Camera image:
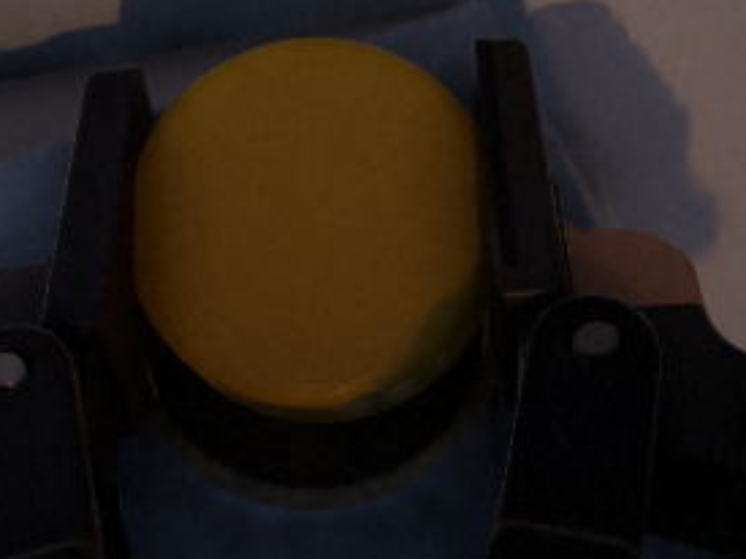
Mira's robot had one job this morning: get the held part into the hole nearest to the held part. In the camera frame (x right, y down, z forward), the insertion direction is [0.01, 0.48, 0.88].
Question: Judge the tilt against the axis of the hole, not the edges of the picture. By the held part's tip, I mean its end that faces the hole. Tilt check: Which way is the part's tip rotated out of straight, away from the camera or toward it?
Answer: The tip is rotated 5° away from the camera.

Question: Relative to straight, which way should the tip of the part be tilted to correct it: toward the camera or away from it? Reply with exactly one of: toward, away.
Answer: toward

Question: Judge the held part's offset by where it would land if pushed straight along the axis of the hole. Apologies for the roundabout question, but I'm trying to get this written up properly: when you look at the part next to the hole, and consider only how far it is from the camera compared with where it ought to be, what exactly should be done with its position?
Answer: Move it closer to the camera

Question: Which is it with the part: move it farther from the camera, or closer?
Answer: Move it closer to the camera, 5.9 mm.

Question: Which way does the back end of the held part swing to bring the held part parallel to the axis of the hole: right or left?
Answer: right

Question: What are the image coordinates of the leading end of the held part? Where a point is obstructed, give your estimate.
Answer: [322, 245]

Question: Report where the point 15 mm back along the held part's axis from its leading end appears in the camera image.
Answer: [311, 212]

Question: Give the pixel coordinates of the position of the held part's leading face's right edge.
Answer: [496, 231]

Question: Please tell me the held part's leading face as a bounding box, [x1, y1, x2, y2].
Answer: [151, 83, 496, 424]

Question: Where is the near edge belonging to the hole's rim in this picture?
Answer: [323, 488]

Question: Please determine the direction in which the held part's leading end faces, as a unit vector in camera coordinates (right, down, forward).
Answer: [0.08, 0.39, 0.92]

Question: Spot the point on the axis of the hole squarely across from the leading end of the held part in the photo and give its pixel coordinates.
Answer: [312, 293]

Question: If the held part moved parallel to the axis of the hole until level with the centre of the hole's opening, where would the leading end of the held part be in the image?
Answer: [323, 259]
